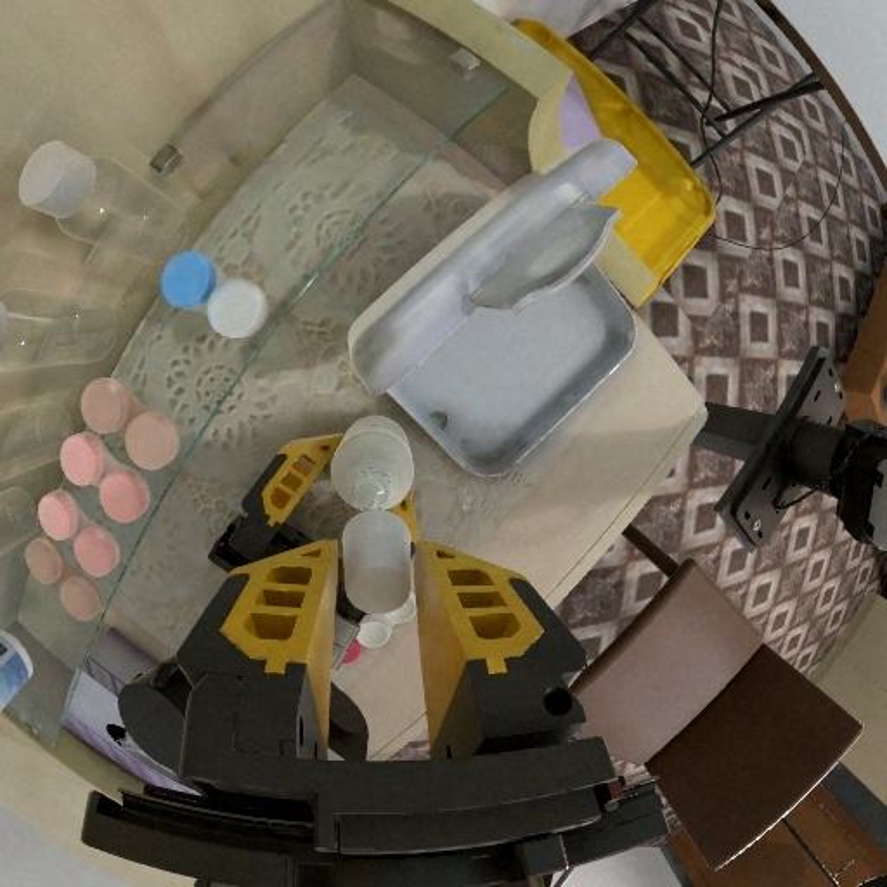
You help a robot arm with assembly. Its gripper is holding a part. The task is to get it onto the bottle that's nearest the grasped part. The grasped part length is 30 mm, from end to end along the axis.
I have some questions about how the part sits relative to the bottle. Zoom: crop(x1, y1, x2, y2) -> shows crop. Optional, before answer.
crop(290, 450, 470, 630)
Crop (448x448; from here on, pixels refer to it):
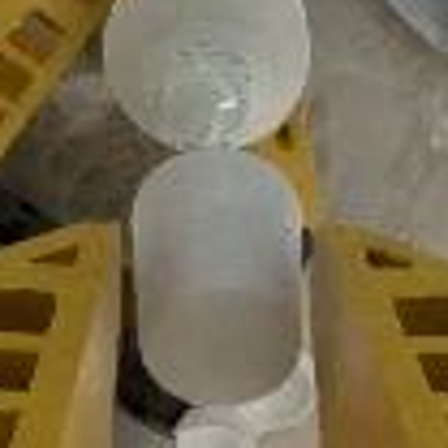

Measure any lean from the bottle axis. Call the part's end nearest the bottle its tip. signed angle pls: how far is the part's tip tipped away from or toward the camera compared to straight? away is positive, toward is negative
-9°

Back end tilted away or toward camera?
away

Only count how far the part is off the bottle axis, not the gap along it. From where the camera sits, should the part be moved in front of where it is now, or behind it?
in front

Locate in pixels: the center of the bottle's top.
(197, 129)

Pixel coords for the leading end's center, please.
(216, 219)

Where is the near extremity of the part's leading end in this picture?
(221, 145)

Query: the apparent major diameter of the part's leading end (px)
170

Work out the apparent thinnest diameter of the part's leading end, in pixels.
141

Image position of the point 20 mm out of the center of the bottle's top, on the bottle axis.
(194, 172)

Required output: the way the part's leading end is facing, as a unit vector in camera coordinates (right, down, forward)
[-0.15, -0.35, 0.92]

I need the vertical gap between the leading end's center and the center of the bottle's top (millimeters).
26.8

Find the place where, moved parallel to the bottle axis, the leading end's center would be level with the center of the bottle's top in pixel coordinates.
(218, 155)
